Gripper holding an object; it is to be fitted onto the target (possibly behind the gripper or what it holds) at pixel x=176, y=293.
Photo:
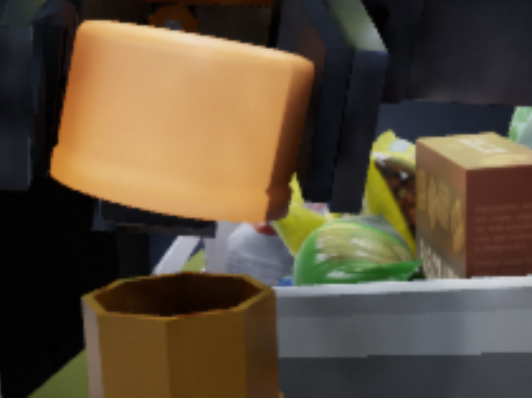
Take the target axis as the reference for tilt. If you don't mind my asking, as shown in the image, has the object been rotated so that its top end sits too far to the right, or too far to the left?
Its top end sits 14° too far to the right.
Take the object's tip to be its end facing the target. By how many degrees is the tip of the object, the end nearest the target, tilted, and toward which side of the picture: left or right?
14° to the left
